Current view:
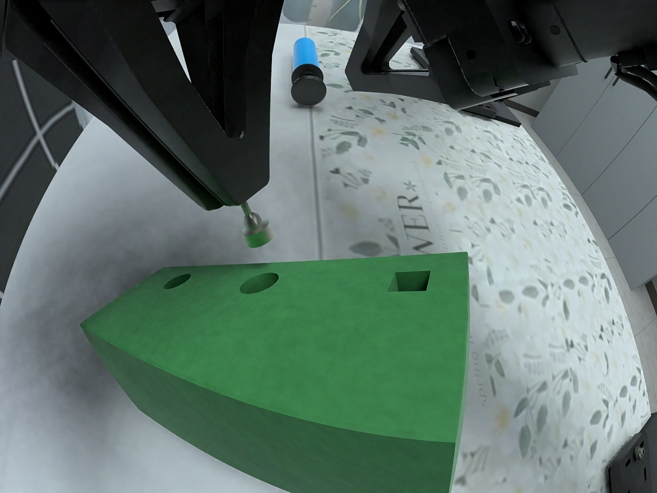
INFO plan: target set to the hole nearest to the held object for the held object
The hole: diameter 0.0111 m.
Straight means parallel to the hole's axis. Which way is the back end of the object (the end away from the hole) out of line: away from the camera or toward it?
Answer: Toward it
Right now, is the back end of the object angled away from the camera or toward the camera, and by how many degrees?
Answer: Toward the camera, 11 degrees
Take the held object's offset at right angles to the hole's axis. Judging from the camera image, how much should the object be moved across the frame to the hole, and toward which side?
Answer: 4.6 mm toward the left
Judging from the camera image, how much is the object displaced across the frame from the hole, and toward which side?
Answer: 4.6 mm toward the right
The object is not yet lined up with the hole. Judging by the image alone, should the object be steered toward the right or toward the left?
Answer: Toward the left
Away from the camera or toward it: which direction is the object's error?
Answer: Away from the camera.
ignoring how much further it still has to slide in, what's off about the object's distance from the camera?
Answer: it's too far
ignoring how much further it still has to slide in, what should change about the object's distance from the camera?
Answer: make it closer
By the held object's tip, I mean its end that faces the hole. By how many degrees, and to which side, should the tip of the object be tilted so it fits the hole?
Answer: 7° to the left
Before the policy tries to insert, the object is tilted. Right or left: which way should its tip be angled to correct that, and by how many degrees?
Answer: Left, 7 degrees
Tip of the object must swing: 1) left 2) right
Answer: 1
